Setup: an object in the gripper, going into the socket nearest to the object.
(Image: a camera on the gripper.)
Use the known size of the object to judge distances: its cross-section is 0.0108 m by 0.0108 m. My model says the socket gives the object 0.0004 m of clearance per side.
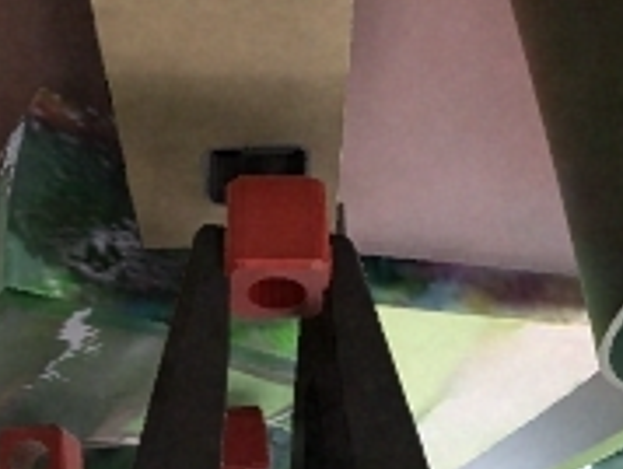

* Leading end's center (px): [275, 203]
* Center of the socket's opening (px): [256, 177]
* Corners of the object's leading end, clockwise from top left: [227, 172], [327, 173], [320, 231], [227, 231]
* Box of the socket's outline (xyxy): [203, 145, 307, 206]
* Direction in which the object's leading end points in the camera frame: [0.02, -0.74, 0.67]
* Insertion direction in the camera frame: [-0.03, -0.79, 0.61]
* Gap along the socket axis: 5 mm
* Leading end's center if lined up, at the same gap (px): [258, 212]
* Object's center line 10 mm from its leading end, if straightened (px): [280, 281]
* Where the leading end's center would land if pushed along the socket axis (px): [273, 167]
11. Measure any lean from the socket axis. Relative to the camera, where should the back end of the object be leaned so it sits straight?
Away from the camera
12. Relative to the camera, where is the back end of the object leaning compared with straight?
Toward the camera
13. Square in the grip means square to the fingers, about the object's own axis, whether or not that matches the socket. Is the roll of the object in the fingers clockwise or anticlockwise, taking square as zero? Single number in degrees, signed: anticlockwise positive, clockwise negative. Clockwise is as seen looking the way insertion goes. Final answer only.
6
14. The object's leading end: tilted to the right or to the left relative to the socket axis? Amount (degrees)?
Right, 2 deg
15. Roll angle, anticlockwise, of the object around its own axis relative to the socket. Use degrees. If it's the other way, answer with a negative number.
-2
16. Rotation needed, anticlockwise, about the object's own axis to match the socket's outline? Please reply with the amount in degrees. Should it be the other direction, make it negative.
2
